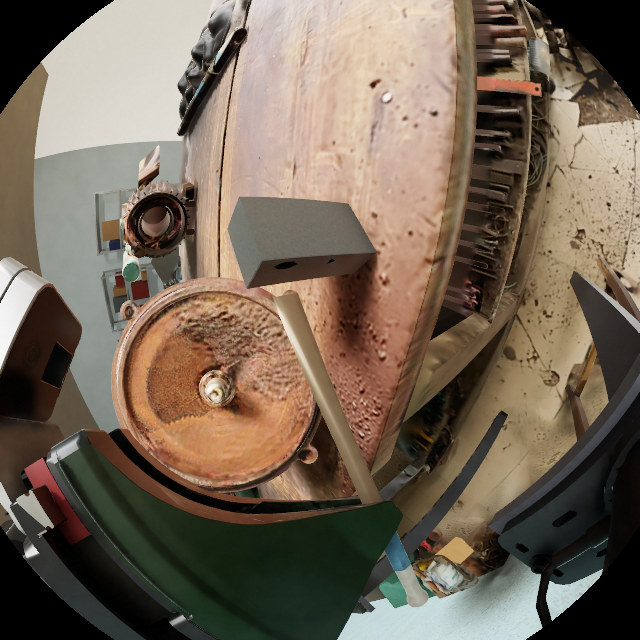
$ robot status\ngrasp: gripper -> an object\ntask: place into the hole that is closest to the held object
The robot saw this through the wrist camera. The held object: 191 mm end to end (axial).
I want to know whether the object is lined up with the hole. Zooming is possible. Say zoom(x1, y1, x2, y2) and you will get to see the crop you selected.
zoom(220, 240, 360, 380)
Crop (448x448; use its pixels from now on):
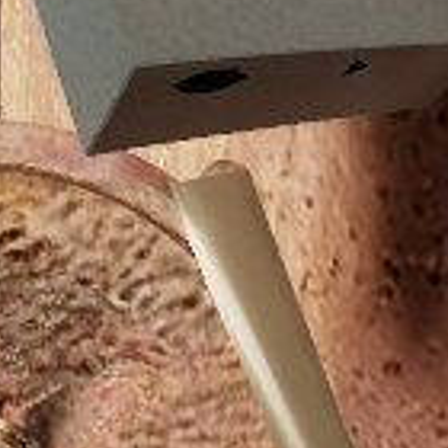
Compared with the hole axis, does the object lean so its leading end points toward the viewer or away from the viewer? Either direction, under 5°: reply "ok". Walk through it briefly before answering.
If it were straight, the object would be seen about 70° from end-on
It's seen about 71° from end-on
Its back end leans 71 - 70 = 1° away from the viewer, so its leading end points toward the viewer
Answer: ok
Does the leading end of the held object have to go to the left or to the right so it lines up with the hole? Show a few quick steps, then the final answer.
Leading end at [208, 176], hole at [210, 81]
Gap along the axis ≈ 14.8 mm
Pushed straight in, it lands at [174, 89]
Its miss has a component of 36.7 px to the left
Scale that way ≈ 6.77 px/mm
Offset = 36.7 / 6.77 = 5.4 mm
Answer: right
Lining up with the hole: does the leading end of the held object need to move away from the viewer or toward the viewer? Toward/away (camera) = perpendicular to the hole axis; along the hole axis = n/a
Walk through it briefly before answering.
Leading end at [208, 176], hole at [210, 81]
Gap along the axis ≈ 14.8 mm
Pushed straight in, it lands at [174, 89]
Its miss has a component of 6.8 px toward the viewer
Scale that way ≈ 2.93 px/mm
Offset = 6.8 / 2.93 = 2.3 mm
Answer: away
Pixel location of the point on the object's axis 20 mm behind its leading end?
[260, 307]
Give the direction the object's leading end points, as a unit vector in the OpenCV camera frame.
[-0.38, -0.90, 0.20]
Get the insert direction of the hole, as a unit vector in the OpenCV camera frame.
[-0.39, -0.90, 0.20]
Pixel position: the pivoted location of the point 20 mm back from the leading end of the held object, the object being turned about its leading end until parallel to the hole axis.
[261, 306]
